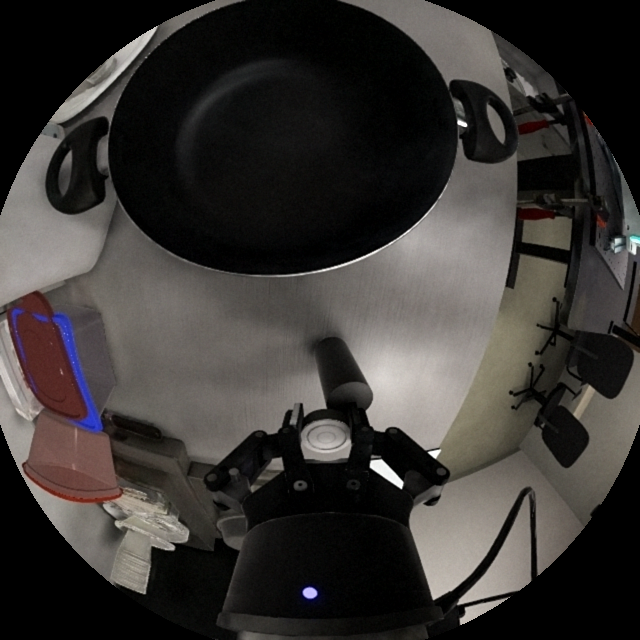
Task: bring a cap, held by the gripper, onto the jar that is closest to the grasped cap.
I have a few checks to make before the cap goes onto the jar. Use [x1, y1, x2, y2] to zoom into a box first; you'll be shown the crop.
[260, 310, 440, 490]
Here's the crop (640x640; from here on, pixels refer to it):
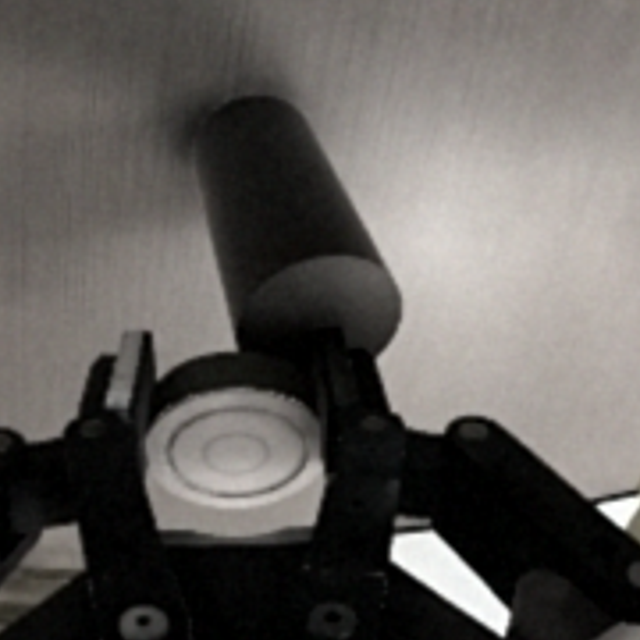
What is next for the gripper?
Swing the cap's tail end 7.0 degrees to the right, pivoting on its leading end. Move the cap 24.9 mm to the right and 10.2 mm toward the viewer. Then guide it straight on.
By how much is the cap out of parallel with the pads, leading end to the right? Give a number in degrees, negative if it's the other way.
-0.7
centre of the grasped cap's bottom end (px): (234, 413)
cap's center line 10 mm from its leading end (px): (235, 445)
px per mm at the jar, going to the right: 4.3
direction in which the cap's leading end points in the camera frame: [-0.01, -0.36, 0.93]
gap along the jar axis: 9.9 mm
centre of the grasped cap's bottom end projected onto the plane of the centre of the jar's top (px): (228, 384)
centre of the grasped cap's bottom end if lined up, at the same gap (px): (331, 354)
